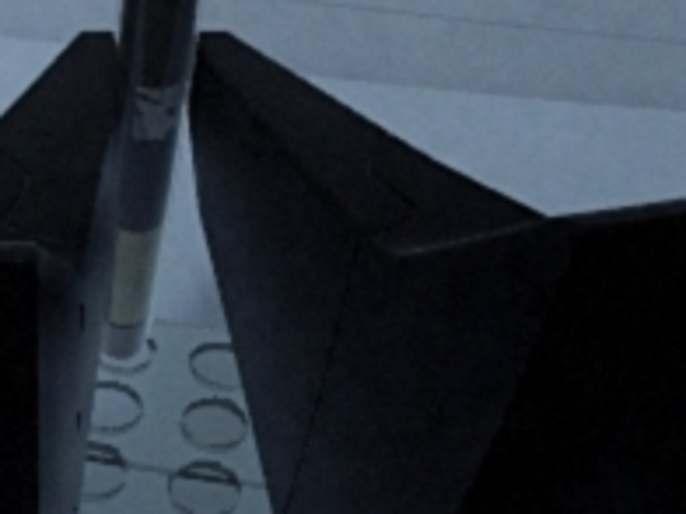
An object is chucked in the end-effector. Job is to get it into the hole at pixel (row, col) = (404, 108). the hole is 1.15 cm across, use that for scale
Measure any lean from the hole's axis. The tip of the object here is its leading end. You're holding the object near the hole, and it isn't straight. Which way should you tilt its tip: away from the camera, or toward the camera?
toward
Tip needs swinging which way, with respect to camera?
Toward the camera.
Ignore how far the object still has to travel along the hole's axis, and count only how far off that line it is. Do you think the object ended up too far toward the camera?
No
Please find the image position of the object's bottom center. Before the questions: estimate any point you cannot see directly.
[120, 338]
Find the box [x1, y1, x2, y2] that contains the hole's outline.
[75, 381, 141, 428]
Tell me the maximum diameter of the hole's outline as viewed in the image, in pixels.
66
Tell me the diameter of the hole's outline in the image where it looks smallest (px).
47
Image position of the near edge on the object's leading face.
[117, 362]
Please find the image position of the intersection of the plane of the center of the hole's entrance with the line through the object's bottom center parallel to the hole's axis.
[114, 381]
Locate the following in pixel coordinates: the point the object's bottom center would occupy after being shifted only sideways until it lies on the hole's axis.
[115, 360]
